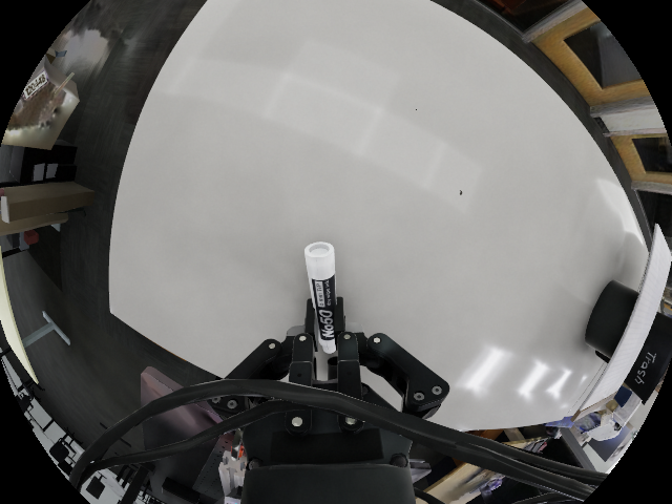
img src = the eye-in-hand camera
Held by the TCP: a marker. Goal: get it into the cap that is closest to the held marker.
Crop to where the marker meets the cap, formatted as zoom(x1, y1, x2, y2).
zoom(270, 290, 380, 400)
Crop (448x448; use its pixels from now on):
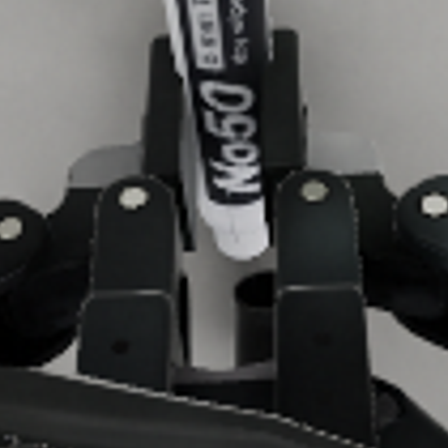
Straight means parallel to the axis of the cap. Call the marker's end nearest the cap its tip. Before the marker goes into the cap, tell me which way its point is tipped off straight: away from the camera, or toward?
Away
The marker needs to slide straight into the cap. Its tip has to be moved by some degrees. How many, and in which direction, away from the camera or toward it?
19 degrees, toward the camera.
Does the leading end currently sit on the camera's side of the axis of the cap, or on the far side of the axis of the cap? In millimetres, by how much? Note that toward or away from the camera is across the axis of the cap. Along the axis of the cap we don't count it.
2.9 mm to the far side
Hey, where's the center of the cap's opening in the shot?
(267, 289)
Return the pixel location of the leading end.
(243, 236)
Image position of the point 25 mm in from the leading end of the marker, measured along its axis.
(235, 168)
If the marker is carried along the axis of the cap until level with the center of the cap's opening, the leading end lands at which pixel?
(248, 283)
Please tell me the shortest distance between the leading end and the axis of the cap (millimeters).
5.1
